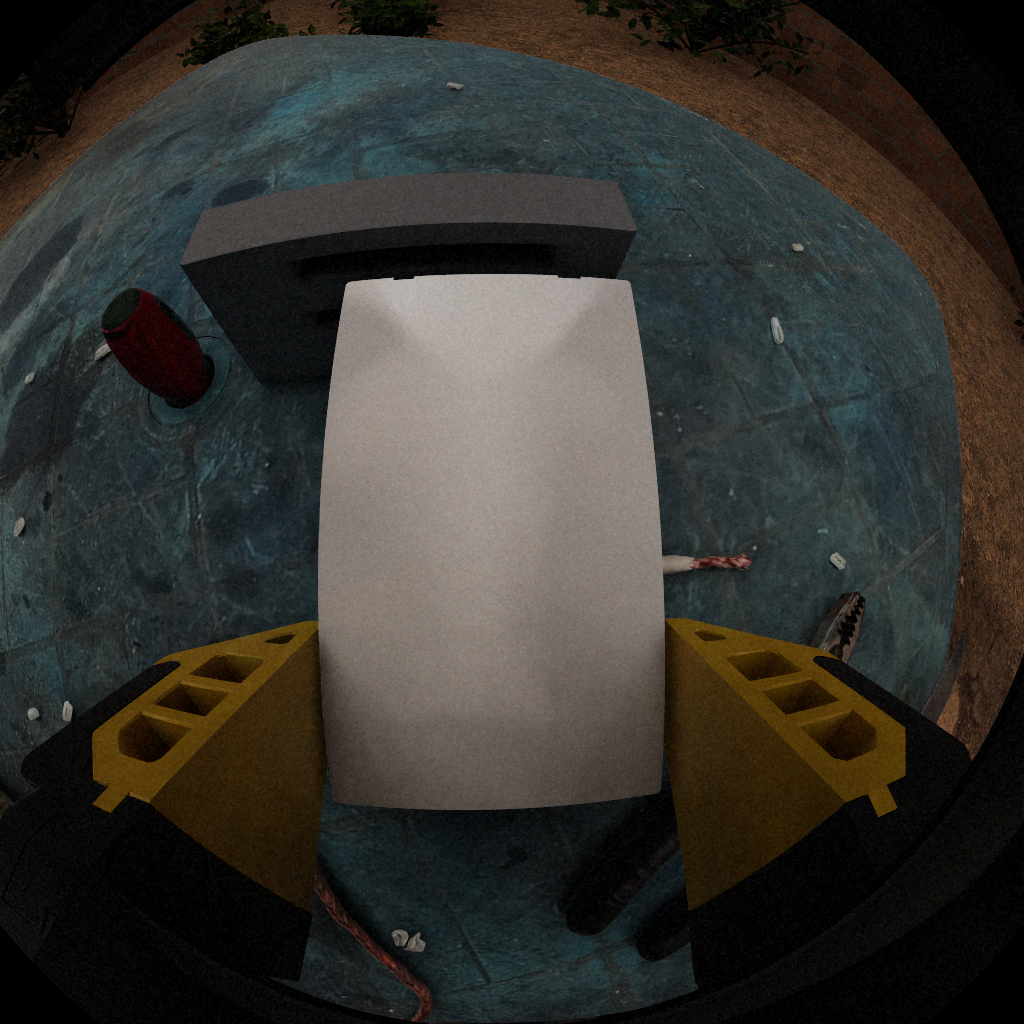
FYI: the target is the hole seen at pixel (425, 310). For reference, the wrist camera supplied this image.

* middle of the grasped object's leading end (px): (487, 281)
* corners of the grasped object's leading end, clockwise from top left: (345, 281), (629, 277), (622, 294), (353, 298)
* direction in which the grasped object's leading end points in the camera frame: [-0.03, -0.99, 0.17]
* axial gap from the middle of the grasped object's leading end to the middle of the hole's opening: 0.0127 m
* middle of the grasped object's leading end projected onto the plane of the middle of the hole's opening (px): (483, 248)
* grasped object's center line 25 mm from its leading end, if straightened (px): (496, 361)

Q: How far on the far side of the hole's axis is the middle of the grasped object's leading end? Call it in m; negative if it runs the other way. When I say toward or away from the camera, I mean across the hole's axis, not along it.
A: -0.0252

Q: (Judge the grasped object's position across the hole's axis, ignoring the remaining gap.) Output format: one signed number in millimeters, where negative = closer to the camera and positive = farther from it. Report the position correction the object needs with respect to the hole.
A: 25.2

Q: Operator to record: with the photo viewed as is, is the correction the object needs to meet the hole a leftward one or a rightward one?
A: Leftward

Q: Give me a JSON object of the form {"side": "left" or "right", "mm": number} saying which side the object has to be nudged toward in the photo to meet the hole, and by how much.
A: {"side": "left", "mm": 17.5}

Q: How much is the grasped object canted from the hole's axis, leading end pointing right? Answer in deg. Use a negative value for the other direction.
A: 4

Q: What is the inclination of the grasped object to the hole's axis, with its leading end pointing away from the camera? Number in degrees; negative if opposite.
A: -4

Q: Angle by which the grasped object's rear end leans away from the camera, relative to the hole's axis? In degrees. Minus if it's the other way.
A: 4

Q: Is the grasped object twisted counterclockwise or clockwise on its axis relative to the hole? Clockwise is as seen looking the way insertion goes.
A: counterclockwise
